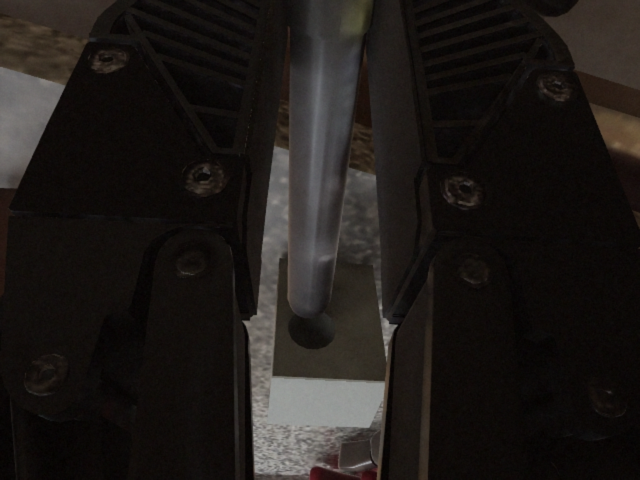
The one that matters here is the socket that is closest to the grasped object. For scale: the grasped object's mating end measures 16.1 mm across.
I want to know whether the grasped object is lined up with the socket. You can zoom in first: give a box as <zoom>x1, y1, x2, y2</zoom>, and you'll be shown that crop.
<zoom>130, 150, 380, 400</zoom>
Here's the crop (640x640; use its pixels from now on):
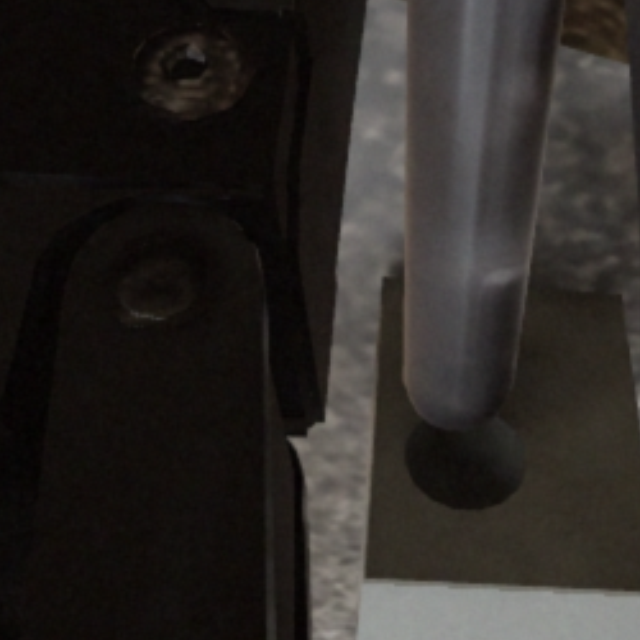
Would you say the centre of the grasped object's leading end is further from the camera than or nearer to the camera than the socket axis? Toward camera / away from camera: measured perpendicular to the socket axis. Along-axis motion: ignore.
Further
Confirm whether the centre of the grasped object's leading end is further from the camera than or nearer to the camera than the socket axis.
Further
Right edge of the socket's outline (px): (527, 468)
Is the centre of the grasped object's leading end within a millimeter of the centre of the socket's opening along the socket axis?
No
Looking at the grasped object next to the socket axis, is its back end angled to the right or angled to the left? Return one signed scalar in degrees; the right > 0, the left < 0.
-3.5
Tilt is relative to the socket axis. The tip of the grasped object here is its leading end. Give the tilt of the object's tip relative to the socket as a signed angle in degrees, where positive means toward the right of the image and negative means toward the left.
+3.5°
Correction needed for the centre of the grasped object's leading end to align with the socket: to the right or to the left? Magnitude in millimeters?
Right, 2.9 mm
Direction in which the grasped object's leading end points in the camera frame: [-0.06, 0.71, 0.70]
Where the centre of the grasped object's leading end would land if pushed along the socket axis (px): (452, 419)
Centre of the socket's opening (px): (466, 456)
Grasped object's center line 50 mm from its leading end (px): (477, 124)
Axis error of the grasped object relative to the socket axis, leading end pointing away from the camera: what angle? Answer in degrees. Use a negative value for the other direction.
1.4
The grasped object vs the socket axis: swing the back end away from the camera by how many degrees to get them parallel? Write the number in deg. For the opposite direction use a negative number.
1.4
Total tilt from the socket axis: 3.8 deg
